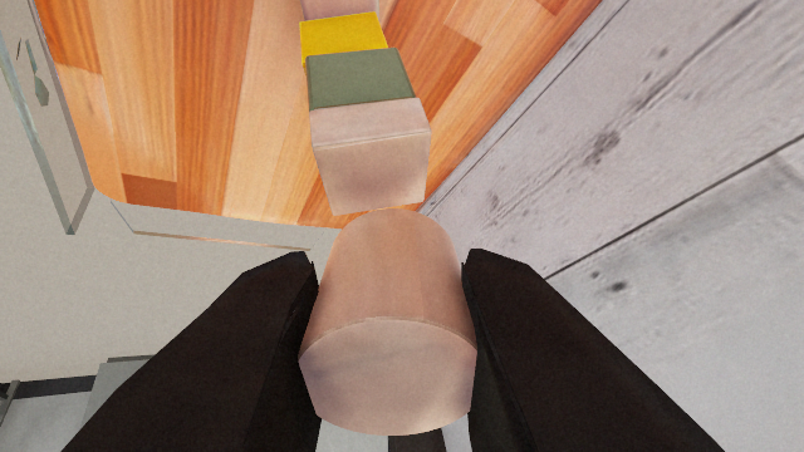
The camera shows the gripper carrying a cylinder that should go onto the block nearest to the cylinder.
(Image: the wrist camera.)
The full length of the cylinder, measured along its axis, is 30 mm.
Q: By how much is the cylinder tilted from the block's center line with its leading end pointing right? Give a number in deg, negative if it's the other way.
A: 8
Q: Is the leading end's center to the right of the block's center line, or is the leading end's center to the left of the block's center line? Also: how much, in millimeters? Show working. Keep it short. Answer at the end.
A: Leading end at (393, 262), block at (376, 179)
Gap along the axis ≈ 26.6 mm
Pushed straight on, it lands at (375, 178)
Its miss has a component of 0.7 px left
Scale that way ≈ 3.57 px/mm
Offset = 0.7 / 3.57 = 0.2 mm
So: 0.2 mm left
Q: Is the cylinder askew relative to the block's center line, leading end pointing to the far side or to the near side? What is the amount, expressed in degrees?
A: 27 degrees to the far side
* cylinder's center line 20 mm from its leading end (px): (392, 332)
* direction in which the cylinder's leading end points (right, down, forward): [-0.01, -0.51, 0.86]
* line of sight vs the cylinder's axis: 37 degrees
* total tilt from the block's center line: 28 degrees
